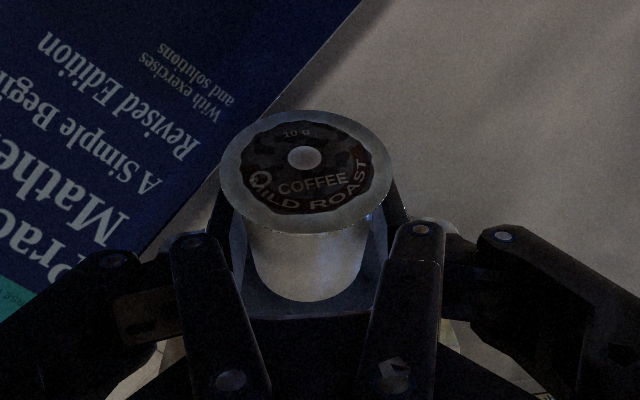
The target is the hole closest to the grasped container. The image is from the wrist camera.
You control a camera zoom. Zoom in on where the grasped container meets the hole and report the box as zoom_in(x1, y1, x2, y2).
zoom_in(110, 70, 440, 400)
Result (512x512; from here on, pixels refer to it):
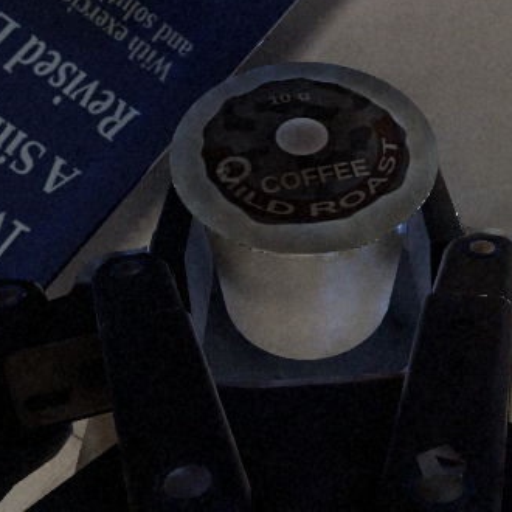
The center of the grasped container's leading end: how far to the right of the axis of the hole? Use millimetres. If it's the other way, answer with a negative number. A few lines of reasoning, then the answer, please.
Leading end at x=307, y=290, hole at x=332, y=298
Gap along the axis ≈ 3.9 mm
Pushed straight in, it lands at x=306, y=300
Its miss has a component of 25.6 px left
Scale that way ≈ 4.37 px/mm
Offset = 25.6 / 4.37 = 5.9 mm
=> -5.9
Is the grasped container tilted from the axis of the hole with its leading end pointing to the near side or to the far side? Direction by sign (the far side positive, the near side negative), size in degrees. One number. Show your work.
Leading end at x=307, y=290
30 mm back along its center line: x=305, y=202
If it were straight, that would be at x=314, y=206
The difference has a component of 3.5 px to the far side
At about 3.87 px/mm, that's 3.5 / 3.87 = 0.9 mm
Its back end leans asin(0.9 / 30) = 2° that way, so its leading end points to the near side
=> -2
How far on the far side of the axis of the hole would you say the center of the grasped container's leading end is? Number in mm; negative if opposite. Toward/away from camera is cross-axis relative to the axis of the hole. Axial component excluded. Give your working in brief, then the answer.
Leading end at x=307, y=290, hole at x=332, y=298
Gap along the axis ≈ 3.9 mm
Pushed straight in, it lands at x=306, y=300
Its miss has a component of 4.2 px to the near side
Scale that way ≈ 3.67 px/mm
Offset = 4.2 / 3.67 = 1.1 mm
=> -1.1
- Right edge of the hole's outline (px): x=434, y=309
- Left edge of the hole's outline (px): x=230, y=287
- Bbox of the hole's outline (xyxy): [230, 218, 433, 390]
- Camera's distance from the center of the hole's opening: 21.0 cm
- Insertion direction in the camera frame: [-0.06, 0.63, 0.77]
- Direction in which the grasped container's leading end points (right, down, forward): [0.00, 0.66, 0.75]
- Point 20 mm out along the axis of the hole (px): x=339, y=246
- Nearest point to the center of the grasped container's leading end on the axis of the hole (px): x=333, y=289
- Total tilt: 4 degrees
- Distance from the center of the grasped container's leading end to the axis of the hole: 6.0 mm
